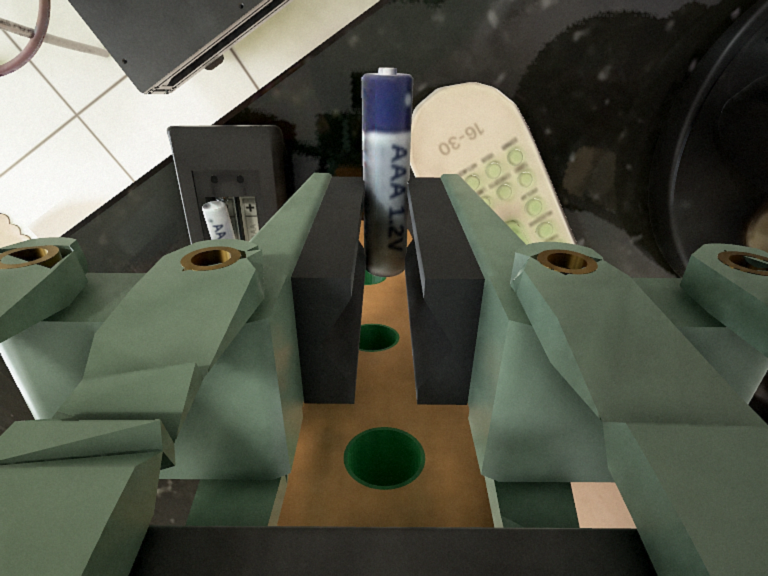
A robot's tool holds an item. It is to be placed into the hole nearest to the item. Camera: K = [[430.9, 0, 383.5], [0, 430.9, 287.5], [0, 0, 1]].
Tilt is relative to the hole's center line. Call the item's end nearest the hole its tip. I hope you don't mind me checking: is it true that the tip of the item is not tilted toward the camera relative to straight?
Yes

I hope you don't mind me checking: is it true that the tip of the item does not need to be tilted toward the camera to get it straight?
No
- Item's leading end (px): (385, 269)
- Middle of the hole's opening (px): (372, 336)
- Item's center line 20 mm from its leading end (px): (386, 190)
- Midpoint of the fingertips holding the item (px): (385, 225)
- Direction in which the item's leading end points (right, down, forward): [-0.01, 0.87, 0.49]

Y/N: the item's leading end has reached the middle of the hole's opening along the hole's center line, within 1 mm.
No
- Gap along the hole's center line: 19.1 mm
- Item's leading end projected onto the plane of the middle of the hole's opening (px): (384, 336)
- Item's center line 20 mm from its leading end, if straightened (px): (385, 188)
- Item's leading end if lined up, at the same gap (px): (371, 269)
